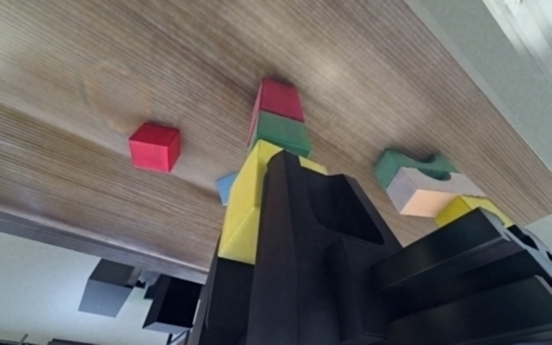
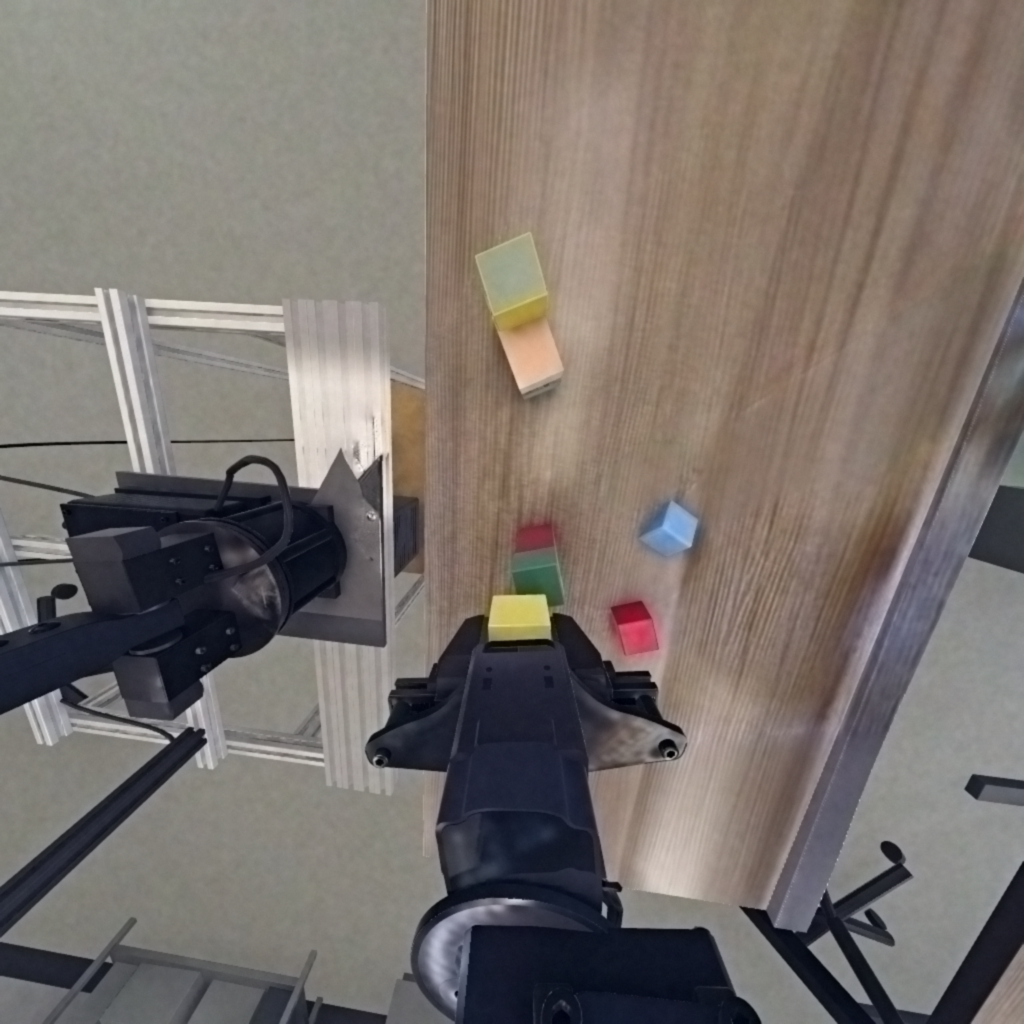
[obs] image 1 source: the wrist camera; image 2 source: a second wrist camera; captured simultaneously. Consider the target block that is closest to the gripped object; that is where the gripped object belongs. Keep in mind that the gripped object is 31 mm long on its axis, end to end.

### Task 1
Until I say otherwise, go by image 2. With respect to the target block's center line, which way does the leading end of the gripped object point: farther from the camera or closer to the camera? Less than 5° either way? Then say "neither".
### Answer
neither

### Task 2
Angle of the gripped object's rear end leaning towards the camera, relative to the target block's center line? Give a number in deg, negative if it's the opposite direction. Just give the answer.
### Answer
2.1
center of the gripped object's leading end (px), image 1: (276, 177)
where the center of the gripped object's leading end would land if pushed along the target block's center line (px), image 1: (275, 146)

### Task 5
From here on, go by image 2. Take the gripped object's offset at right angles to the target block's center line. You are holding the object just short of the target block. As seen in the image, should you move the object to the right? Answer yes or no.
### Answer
Yes

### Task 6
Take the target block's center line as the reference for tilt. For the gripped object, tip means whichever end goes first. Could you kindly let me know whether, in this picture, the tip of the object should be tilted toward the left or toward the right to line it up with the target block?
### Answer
The tip should be tilted toward the right.

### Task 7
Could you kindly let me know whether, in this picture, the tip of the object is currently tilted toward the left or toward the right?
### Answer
The tip is tilted toward the left.
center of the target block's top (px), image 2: (538, 588)
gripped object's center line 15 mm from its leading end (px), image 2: (520, 634)
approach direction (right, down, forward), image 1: [-0.01, -0.63, 0.78]
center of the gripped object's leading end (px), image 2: (519, 618)
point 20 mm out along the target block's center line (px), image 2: (537, 605)

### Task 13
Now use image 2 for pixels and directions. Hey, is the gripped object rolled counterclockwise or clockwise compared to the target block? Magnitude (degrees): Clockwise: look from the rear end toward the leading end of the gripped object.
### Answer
clockwise, 10.7°

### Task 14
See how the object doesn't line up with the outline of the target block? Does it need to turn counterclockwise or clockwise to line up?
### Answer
counterclockwise

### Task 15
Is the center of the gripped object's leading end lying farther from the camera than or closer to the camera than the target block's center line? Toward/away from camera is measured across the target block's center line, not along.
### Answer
farther

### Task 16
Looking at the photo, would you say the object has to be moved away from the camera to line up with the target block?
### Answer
No
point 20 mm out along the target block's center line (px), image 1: (277, 191)
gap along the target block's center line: 23.9 mm
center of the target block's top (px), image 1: (276, 165)
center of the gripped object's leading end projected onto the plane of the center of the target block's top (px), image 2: (522, 597)

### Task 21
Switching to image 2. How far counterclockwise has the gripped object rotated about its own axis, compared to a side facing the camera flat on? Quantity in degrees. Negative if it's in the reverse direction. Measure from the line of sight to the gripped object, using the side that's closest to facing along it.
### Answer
1.2
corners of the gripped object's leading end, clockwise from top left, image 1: (259, 137), (326, 166), (288, 207), (230, 187)
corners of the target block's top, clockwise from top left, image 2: (509, 571), (557, 562), (566, 605), (519, 613)

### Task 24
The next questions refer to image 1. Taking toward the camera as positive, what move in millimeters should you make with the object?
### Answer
-11.6 mm
